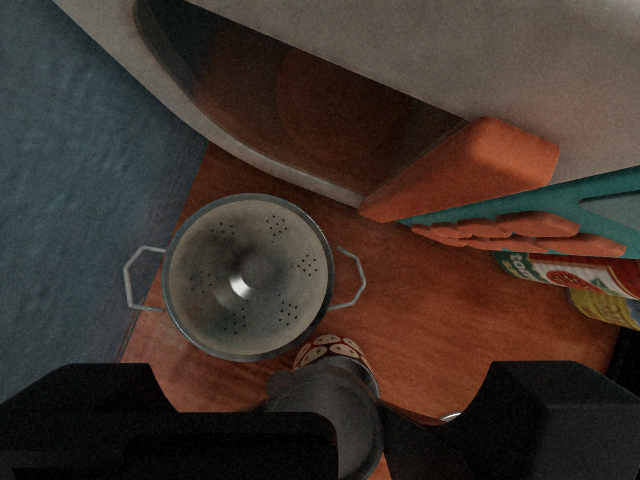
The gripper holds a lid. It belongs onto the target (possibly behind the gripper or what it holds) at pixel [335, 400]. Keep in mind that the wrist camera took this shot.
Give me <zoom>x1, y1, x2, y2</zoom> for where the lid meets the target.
<zoom>170, 250, 400, 480</zoom>
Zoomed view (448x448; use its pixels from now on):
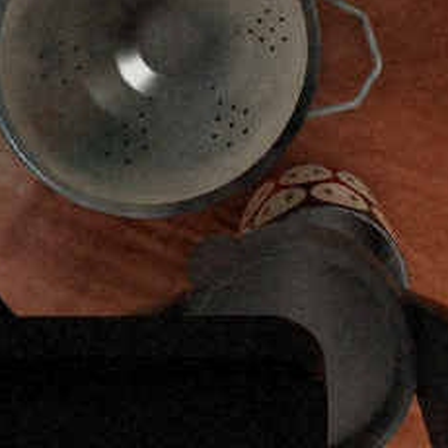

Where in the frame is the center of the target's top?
(321, 294)

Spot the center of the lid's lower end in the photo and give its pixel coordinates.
(295, 333)

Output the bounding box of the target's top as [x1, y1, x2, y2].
[231, 204, 409, 383]

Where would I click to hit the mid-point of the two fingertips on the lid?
(292, 301)

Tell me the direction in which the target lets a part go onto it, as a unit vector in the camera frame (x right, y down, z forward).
[-0.05, 0.00, 1.00]

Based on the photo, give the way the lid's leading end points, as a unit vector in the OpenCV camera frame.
[0.02, -0.02, 1.00]

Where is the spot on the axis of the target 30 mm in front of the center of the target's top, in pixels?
(335, 379)

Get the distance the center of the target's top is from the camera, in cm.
17.8 cm

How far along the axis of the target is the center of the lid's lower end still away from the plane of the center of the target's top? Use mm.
22.4 mm

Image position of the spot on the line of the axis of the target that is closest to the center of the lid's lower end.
(331, 353)

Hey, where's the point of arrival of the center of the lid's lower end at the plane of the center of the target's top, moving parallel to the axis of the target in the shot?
(291, 276)

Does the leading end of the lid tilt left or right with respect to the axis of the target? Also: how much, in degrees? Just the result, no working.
right, 4°

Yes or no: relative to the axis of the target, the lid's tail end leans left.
yes

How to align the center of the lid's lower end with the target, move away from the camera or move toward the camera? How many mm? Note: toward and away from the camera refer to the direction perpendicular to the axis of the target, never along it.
away, 7.6 mm

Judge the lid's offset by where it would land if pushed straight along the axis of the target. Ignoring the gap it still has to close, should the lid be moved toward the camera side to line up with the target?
No

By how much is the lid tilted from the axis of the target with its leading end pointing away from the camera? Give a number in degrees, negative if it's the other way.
0
